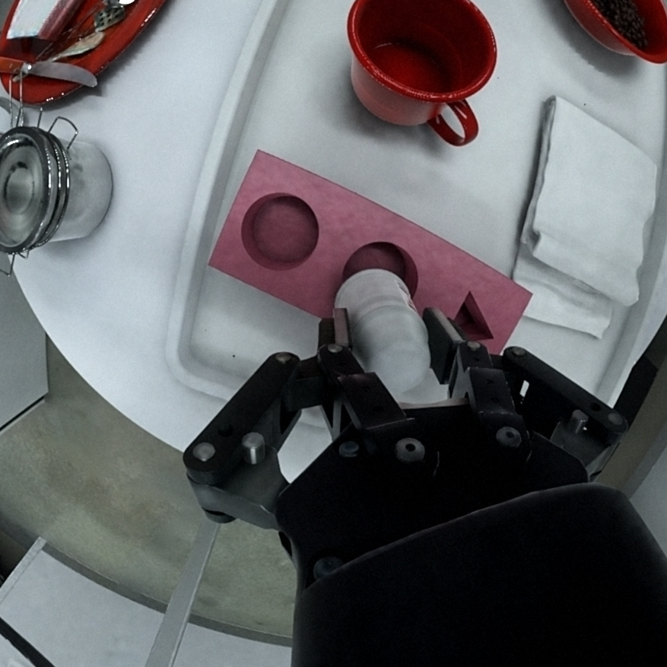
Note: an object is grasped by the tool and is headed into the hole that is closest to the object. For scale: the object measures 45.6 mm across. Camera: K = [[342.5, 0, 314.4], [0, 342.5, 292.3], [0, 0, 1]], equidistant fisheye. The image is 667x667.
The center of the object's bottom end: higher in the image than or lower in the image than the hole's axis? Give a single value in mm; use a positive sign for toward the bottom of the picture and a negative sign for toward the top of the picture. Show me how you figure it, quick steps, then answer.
Leading end at (372, 305), hole at (380, 280)
Gap along the axis ≈ 10.9 mm
Pushed straight in, it lands at (370, 301)
Its miss has a component of 20.8 px toward the bottom of the picture
Scale that way ≈ 1.57 px/mm
Offset = 20.8 / 1.57 = 13.2 mm
Answer: 13.2
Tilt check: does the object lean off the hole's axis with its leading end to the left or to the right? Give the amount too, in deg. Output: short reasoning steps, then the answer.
Leading end at (372, 305)
50 mm back along its center line: (389, 345)
If it were straight, that would be at (385, 334)
The difference has a component of 4.3 px to the right
At about 2.14 px/mm, that's 4.3 / 2.14 = 2.0 mm
Its rear end leans asin(2.0 / 50) = 2° that way, so its leading end points to the left
Answer: Left, 2°
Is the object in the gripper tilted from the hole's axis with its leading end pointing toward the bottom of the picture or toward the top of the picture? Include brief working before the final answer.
Leading end at (372, 305)
50 mm back along its center line: (389, 345)
If it were straight, that would be at (385, 334)
The difference has a component of 11.2 px toward the bottom of the picture
At about 2.04 px/mm, that's 11.2 / 2.04 = 5.5 mm
Its rear end leans asin(5.5 / 50) = 6° that way, so its leading end points toward the top of the picture
Answer: Up
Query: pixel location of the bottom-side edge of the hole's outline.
(378, 317)
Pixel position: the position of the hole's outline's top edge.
(381, 241)
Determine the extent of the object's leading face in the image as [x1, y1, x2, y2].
[334, 268, 409, 339]
